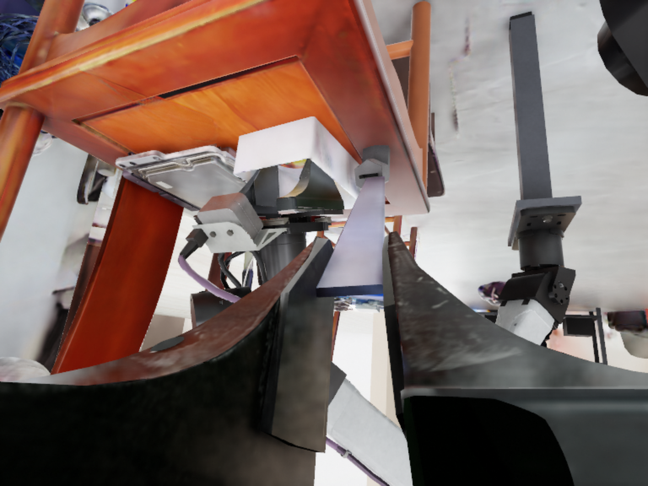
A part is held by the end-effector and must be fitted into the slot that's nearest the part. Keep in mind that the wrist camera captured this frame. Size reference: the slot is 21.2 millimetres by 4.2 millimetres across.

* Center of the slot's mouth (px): [368, 176]
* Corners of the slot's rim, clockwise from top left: [358, 175], [378, 172], [378, 176], [359, 179]
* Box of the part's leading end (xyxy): [365, 176, 385, 180]
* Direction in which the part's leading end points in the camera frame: [0.16, -0.28, 0.95]
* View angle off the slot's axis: 15 degrees
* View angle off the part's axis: 6 degrees
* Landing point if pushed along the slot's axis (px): [375, 178]
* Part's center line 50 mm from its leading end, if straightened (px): [362, 182]
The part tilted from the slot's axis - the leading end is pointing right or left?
Left
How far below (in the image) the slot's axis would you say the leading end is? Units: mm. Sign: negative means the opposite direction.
2
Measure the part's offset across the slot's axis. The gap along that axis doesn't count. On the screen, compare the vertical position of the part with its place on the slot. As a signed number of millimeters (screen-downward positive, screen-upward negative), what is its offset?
+2 mm
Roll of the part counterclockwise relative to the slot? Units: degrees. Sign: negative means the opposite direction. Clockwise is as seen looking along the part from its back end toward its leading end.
-1
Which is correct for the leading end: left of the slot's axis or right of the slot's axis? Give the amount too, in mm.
Right, 8 mm
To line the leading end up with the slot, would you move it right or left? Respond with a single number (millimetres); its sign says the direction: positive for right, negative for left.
-8
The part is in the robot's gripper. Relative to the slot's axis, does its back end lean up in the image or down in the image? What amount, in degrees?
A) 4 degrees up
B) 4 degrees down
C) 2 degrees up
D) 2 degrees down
D
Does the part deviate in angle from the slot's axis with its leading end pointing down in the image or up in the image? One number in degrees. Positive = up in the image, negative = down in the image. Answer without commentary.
2
